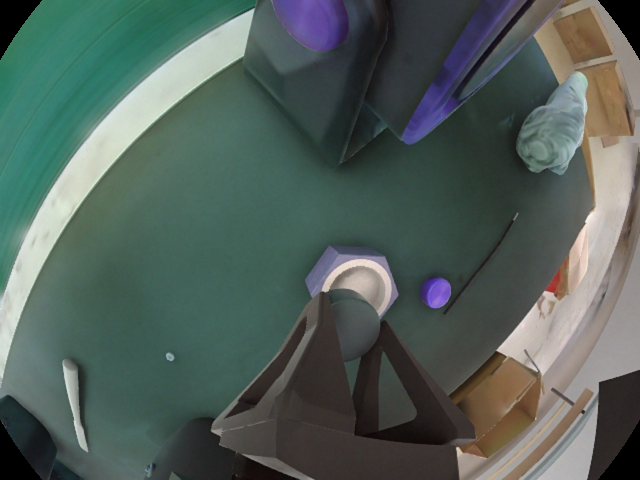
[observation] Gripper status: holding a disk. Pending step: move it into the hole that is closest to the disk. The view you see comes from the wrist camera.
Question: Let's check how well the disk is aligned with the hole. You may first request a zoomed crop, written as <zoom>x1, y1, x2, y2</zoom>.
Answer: <zoom>210, 160, 410, 360</zoom>
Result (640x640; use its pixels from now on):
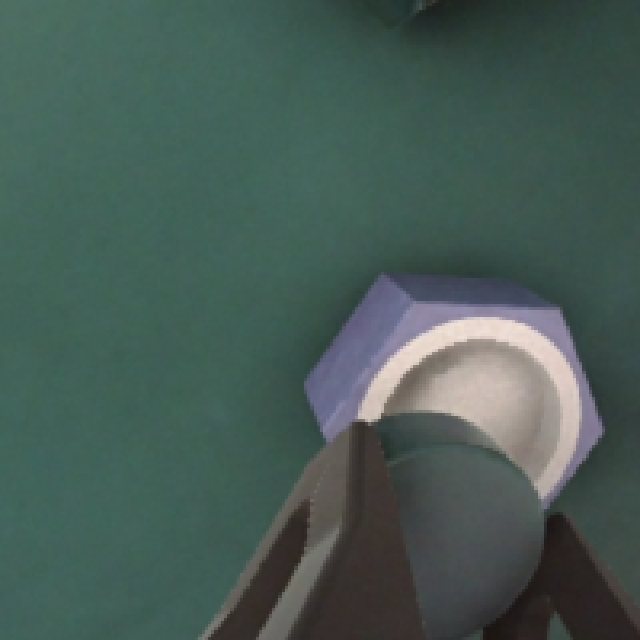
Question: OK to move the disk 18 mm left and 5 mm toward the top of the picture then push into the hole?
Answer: No. That move goes the wrong way. Move the disk 18 mm right and 5 mm toward the top of the picture. Then guide it straight in.
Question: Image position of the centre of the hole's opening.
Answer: (472, 433)
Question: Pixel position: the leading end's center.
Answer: (410, 512)
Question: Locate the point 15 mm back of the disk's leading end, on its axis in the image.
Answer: (434, 554)
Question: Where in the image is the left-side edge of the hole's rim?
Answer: (376, 442)
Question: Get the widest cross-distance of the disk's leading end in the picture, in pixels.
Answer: 220 px
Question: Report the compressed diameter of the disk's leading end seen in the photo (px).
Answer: 184 px
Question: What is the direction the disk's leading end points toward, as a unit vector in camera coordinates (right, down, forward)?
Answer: [-0.20, -0.16, 0.97]
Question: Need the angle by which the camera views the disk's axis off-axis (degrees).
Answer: 31.7°
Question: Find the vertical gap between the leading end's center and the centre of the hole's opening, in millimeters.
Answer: 21 mm
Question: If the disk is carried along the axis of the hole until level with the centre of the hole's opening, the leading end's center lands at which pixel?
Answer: (383, 462)
